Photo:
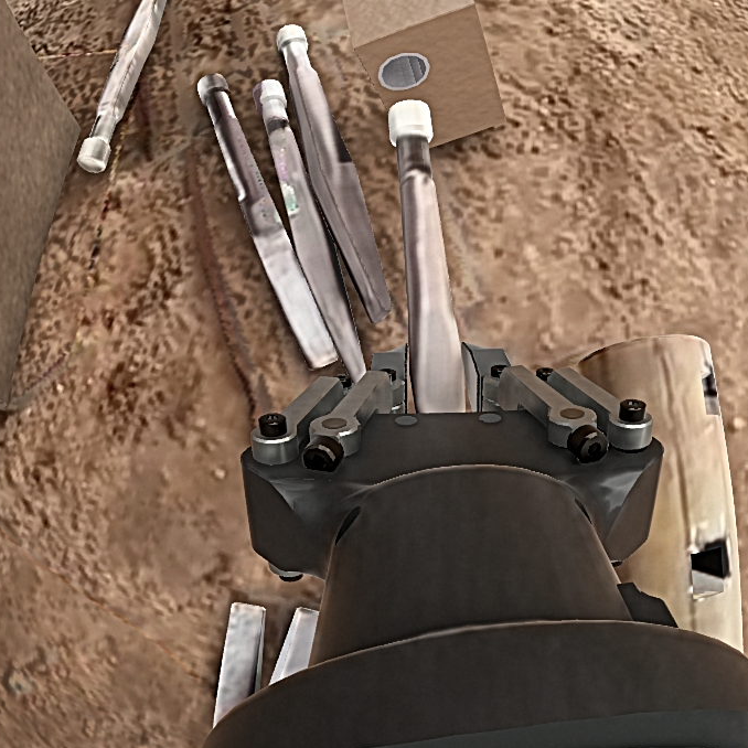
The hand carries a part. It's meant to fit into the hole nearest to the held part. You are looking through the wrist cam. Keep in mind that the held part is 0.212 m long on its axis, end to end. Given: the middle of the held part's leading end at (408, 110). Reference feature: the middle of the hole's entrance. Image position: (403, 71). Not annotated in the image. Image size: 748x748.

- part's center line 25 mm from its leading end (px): (413, 152)
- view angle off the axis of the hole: 46°
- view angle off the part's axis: 52°
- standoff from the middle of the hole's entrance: 0.0200 m
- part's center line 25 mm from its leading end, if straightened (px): (419, 150)
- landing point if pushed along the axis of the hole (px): (400, 81)
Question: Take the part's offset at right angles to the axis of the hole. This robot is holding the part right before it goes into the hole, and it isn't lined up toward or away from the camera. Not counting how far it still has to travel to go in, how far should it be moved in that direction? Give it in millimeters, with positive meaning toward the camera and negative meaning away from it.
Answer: +5.8 mm
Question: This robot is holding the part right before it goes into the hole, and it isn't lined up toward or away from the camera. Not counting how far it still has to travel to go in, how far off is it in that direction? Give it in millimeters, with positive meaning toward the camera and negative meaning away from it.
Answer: -5.8 mm
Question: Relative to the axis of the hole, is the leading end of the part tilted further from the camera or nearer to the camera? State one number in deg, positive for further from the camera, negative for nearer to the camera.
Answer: -2
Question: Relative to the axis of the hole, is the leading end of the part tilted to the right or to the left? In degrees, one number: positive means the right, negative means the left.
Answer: 8
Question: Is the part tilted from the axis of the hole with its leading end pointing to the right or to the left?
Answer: right
